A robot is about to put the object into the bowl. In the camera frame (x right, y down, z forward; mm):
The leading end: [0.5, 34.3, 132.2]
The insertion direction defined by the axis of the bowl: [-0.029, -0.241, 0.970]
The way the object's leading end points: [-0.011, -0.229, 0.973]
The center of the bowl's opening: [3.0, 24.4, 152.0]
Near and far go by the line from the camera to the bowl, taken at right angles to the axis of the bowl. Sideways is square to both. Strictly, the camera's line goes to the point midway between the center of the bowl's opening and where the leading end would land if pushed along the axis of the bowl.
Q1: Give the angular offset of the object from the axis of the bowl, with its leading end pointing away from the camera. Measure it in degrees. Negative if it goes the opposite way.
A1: 1
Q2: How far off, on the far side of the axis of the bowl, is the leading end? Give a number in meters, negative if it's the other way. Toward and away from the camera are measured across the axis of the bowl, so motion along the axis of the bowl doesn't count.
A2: 0.0045
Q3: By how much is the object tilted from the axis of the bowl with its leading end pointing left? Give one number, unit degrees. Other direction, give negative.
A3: -1
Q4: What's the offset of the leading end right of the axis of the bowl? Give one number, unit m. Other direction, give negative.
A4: -0.0035
